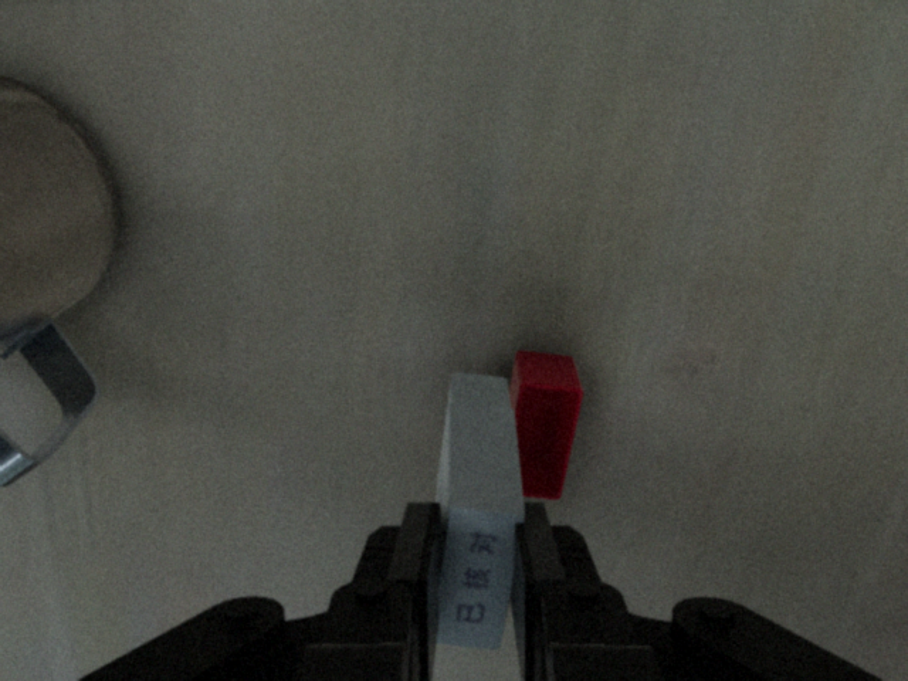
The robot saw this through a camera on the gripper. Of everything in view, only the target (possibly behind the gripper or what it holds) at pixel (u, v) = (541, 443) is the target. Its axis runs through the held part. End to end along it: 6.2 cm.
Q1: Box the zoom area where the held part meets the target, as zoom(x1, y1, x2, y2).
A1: zoom(280, 280, 630, 630)
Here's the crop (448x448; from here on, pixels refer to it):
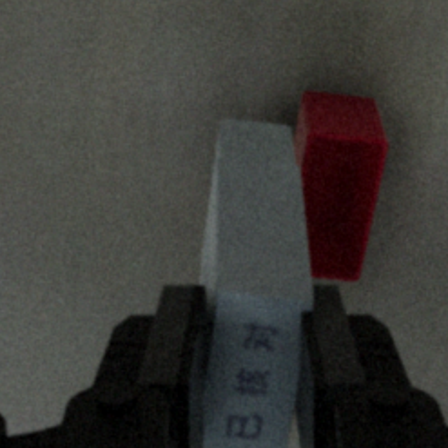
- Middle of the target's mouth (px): (334, 209)

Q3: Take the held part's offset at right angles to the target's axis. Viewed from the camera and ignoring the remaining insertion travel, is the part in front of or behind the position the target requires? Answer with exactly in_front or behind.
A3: in_front
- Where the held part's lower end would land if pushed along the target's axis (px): (245, 186)
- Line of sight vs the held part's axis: 29 degrees
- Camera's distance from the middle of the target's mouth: 21.2 cm
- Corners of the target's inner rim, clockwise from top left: (311, 135), (384, 143), (355, 279), (287, 271)
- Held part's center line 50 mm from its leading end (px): (249, 338)

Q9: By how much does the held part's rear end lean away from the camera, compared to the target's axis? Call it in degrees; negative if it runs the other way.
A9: -2

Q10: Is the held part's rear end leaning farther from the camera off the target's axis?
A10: No
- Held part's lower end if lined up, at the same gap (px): (335, 217)
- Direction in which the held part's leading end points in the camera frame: [0.01, -0.37, 0.93]
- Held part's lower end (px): (245, 194)

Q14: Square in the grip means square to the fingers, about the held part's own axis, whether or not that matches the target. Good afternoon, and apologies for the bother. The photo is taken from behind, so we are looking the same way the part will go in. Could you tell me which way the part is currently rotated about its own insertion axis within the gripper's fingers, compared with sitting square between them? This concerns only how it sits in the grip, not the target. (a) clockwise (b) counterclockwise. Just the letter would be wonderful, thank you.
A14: a

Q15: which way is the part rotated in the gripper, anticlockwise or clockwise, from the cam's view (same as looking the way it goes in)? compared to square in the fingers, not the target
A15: clockwise

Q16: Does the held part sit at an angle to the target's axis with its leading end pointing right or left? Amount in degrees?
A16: Left, 1 degree
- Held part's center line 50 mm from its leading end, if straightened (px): (245, 348)

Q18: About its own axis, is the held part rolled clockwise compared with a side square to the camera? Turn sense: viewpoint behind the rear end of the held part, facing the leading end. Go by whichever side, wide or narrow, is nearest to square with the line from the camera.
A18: Yes
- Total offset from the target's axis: 21 mm
